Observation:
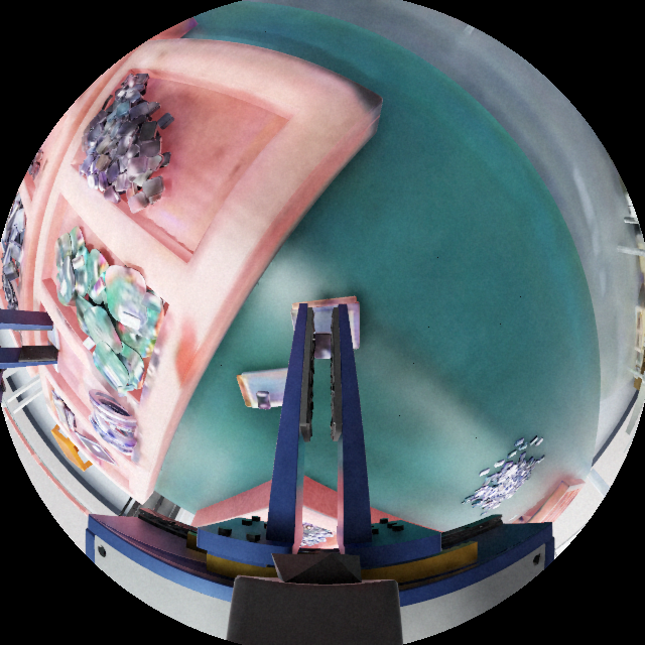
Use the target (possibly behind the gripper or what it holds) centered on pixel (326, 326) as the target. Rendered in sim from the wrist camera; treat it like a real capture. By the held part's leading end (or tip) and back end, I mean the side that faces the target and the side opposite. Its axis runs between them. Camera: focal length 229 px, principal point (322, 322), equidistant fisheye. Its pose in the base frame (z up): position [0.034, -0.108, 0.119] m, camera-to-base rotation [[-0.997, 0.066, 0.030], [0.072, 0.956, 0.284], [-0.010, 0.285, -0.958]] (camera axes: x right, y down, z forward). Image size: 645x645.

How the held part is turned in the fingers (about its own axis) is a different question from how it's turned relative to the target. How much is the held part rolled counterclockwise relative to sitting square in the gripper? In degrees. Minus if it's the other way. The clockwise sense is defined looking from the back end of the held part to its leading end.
-0.4

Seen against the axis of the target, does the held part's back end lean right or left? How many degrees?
Unclear from this view: probably between 8.0 degrees left and 25.0 degrees right. I'd look again from closer, or from another side.

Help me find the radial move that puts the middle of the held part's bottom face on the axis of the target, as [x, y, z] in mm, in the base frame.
[-2.1, -4.3, 0.0]

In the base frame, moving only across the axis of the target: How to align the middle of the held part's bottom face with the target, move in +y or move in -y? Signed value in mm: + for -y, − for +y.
4

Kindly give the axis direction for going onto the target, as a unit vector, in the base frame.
[0.00, 0.00, -1.00]

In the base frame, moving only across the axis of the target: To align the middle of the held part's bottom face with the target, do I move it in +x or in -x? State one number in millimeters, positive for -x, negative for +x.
2

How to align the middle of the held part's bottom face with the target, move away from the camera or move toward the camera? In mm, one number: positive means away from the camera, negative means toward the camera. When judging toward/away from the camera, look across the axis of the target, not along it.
-4

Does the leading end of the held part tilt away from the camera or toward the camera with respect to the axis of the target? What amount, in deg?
Hard to tell from this view: probably between 21.0 degrees toward and 11.0 degrees away. I'd look again from closer, or from another side.

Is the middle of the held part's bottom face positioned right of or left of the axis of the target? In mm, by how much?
Left, 2 mm
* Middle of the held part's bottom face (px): (322, 344)
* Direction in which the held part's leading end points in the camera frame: [0.01, -0.29, 0.96]
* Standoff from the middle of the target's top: 15 mm
